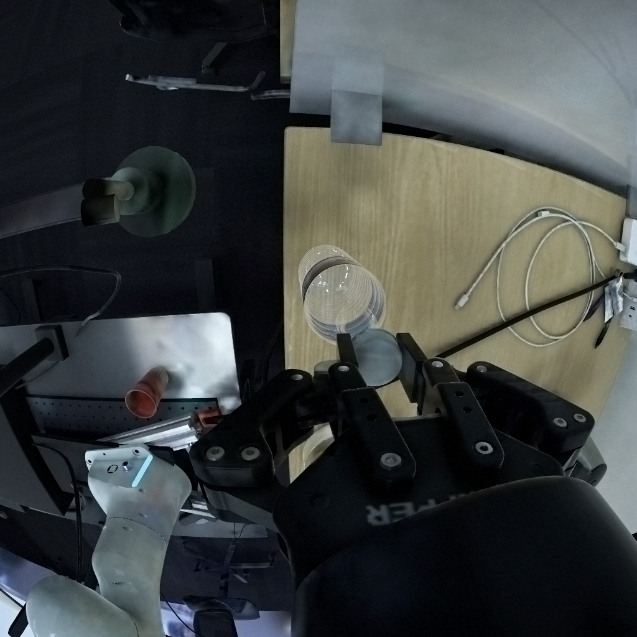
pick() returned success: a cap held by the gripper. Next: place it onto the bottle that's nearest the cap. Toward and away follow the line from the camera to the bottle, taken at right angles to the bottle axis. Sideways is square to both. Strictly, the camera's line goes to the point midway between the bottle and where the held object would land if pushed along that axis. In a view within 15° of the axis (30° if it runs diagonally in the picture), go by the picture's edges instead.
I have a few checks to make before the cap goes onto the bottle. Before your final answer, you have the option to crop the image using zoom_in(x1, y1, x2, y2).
zoom_in(320, 270, 440, 390)
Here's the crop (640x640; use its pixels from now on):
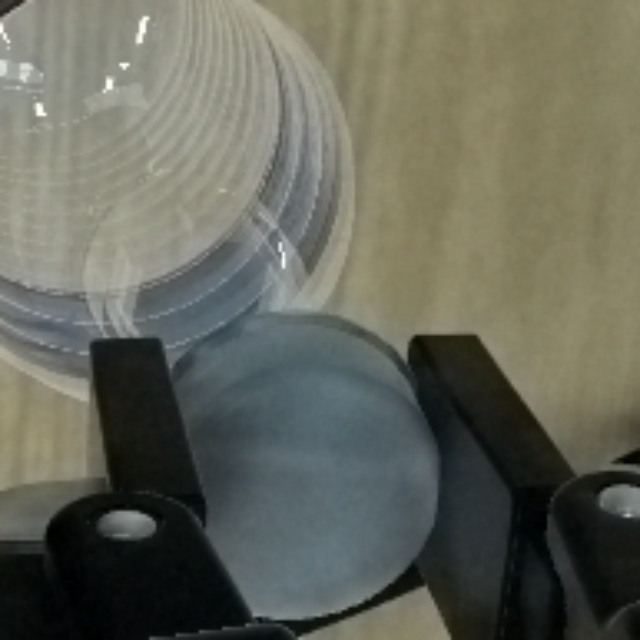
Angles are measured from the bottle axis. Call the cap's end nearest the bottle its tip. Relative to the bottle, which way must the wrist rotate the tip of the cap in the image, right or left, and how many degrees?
Left, 4 degrees
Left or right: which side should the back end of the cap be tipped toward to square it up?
Right
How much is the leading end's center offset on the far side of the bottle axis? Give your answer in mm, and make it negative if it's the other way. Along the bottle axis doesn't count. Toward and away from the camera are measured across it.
0.3
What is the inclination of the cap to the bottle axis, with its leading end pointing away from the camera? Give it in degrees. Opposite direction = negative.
3
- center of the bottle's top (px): [208, 311]
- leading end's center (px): [284, 445]
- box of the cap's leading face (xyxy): [140, 308, 426, 572]
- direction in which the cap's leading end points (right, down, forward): [-0.01, -0.34, 0.94]
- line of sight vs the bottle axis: 25°
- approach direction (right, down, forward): [-0.09, -0.34, 0.94]
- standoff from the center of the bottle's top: 36.0 mm
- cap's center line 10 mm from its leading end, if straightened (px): [310, 490]
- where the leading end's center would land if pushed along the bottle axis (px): [209, 313]
